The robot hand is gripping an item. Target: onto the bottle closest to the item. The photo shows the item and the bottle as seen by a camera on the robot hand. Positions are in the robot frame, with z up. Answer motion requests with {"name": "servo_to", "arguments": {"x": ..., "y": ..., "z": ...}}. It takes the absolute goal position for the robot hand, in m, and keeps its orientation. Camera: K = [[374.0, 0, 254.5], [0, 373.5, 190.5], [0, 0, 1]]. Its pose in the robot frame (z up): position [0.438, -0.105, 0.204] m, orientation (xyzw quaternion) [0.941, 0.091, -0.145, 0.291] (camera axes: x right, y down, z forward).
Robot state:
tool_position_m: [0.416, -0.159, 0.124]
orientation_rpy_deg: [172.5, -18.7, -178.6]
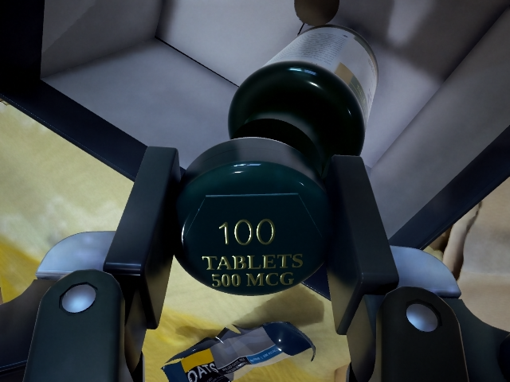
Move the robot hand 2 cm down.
{"name": "servo_to", "arguments": {"x": 0.416, "y": -0.159, "z": 0.104}}
